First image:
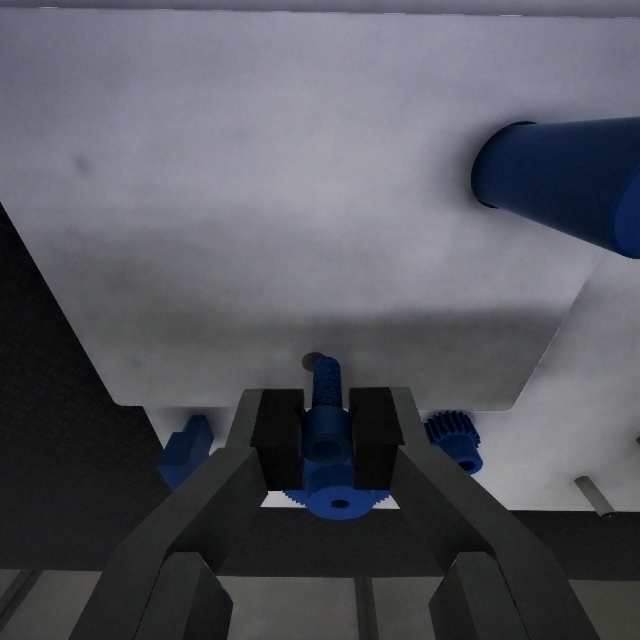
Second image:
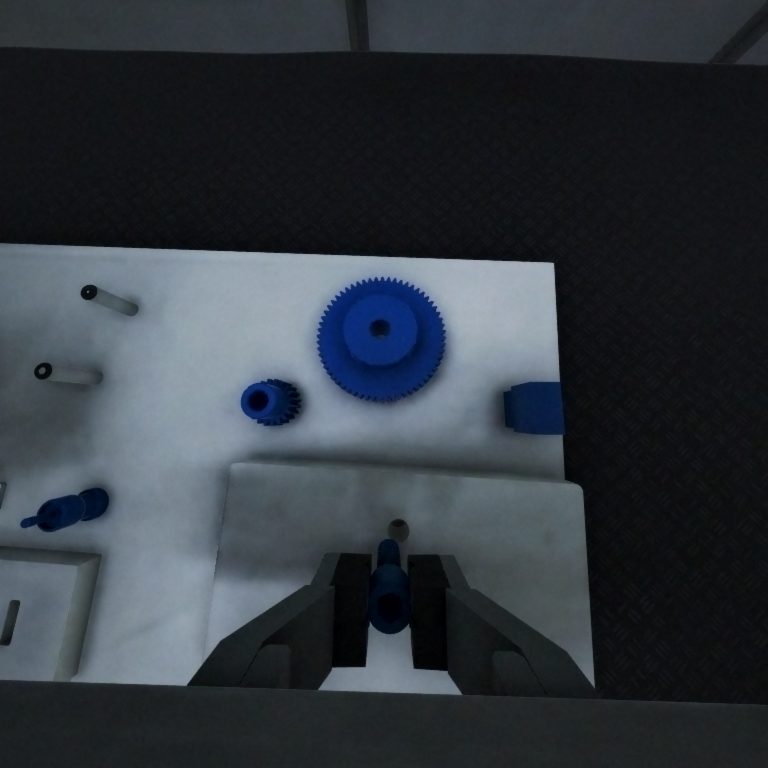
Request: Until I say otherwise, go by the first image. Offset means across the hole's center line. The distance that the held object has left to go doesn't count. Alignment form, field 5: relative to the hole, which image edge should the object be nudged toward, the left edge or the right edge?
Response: Left edge

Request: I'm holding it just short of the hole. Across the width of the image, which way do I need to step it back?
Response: To the left.

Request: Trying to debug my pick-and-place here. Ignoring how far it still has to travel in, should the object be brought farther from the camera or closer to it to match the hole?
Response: Farther

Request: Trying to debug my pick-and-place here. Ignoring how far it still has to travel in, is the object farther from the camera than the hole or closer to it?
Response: Closer
